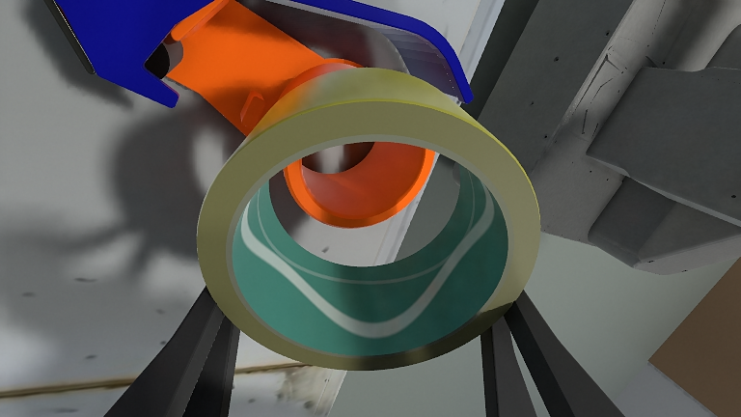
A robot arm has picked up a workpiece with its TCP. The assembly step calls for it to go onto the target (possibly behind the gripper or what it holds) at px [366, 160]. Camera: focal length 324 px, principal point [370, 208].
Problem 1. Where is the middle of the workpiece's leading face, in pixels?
[365, 194]
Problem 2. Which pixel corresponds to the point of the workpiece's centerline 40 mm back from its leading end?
[371, 259]
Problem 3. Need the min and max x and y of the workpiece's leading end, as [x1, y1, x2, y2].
[244, 67, 483, 281]
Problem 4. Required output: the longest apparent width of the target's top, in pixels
163 px
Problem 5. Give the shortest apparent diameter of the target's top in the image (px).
143 px
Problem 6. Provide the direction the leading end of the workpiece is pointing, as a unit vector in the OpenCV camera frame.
[-0.05, -0.52, 0.85]
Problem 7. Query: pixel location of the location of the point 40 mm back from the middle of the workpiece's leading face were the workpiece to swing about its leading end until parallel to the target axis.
[412, 251]
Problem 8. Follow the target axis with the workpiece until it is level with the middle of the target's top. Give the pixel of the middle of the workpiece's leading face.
[348, 172]
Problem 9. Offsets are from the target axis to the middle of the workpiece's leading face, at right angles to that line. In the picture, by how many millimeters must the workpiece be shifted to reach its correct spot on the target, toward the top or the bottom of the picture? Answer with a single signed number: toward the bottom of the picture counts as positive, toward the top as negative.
-5 mm
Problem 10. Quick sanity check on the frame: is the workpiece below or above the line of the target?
Below
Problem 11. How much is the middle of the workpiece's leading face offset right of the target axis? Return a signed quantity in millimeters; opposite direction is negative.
-9
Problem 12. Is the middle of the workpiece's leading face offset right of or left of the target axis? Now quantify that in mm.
left, 9 mm
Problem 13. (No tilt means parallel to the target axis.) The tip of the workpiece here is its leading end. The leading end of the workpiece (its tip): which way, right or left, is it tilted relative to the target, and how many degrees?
Right, 18.1°
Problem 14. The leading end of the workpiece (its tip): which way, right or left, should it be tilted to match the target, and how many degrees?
Left, 18.1°
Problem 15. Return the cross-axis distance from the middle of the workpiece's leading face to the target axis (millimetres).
10 mm
